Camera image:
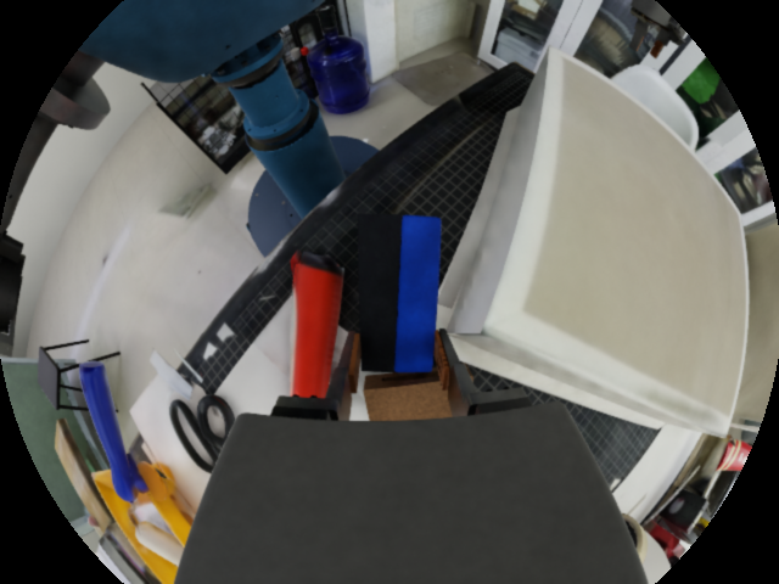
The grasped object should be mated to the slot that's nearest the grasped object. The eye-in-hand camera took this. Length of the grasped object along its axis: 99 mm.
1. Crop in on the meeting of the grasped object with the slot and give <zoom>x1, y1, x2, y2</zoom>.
<zoom>240, 180, 490, 430</zoom>
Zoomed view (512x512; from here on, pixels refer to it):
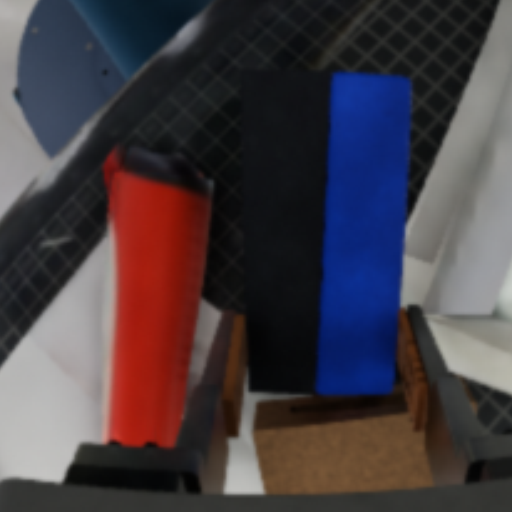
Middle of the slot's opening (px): (363, 403)
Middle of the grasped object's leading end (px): (319, 393)
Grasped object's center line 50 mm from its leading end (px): (325, 242)
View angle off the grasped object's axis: 60 deg
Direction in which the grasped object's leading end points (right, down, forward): [-0.03, 0.97, 0.23]
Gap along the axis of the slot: 4.7 mm
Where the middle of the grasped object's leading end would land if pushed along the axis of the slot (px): (320, 406)
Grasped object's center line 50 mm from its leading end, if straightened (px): (299, 243)
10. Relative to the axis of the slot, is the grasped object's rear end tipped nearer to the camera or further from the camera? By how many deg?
0 deg
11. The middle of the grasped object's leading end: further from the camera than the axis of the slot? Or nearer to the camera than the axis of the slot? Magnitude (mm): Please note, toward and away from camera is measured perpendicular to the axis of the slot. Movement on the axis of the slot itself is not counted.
Further, 1.2 mm
